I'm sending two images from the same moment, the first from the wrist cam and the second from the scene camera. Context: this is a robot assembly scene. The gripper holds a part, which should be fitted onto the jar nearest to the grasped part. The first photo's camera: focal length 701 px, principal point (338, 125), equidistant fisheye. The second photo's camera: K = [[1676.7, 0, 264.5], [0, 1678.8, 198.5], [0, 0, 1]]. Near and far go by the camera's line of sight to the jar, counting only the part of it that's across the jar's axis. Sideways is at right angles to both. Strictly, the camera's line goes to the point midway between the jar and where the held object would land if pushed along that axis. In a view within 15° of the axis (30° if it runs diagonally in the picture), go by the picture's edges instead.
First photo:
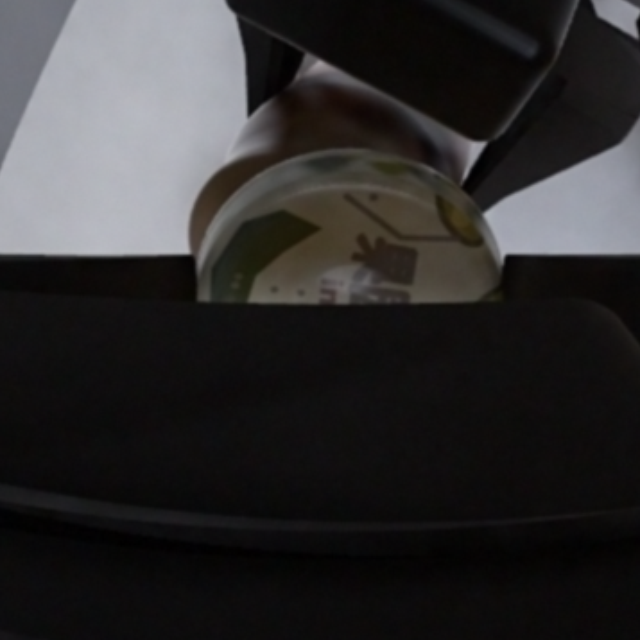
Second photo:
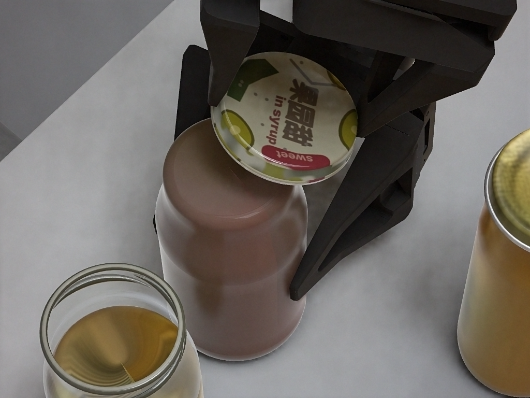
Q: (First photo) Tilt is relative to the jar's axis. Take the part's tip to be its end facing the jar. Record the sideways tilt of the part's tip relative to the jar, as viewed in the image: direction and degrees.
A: Left, 12°
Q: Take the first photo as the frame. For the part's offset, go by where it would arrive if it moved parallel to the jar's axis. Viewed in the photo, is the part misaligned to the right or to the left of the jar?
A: Right
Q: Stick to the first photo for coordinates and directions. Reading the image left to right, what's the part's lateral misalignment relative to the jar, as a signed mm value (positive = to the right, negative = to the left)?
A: +14.1 mm
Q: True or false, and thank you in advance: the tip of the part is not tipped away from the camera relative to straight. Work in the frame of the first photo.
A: False
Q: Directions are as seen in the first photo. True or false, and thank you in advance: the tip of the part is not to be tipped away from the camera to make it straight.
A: True
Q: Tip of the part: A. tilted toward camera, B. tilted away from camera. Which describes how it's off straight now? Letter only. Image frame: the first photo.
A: B
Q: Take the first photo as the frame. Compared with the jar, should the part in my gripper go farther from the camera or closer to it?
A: It should go farther from the camera.
